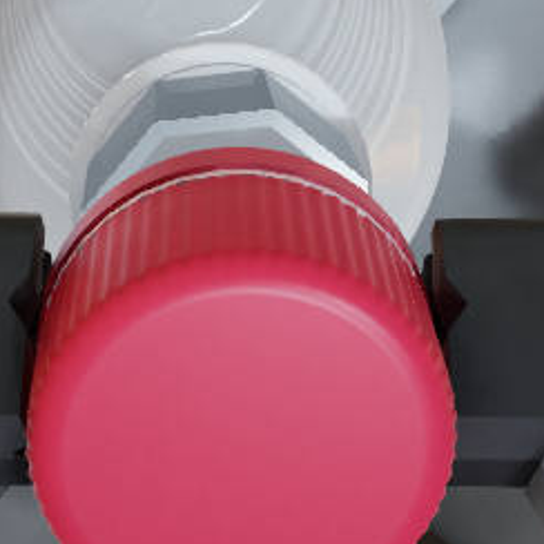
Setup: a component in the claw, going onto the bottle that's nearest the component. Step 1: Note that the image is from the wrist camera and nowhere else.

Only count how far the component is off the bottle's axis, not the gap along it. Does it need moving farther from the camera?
No.
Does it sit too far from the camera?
Yes.
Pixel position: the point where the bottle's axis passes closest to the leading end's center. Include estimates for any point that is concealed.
x=234, y=276
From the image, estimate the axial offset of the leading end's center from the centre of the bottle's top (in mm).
6.1 mm
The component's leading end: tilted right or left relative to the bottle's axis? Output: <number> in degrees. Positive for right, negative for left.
1.6
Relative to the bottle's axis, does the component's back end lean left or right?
left
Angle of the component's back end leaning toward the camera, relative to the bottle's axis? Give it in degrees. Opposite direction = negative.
-5.0
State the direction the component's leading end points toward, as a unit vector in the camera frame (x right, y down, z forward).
[-0.08, -0.31, 0.95]
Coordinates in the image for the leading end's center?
x=235, y=326
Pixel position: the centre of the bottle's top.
x=230, y=253
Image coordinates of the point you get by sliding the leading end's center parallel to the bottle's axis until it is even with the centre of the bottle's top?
x=232, y=301
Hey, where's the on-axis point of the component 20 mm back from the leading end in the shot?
x=243, y=448
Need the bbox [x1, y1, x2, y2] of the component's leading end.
[41, 145, 424, 494]
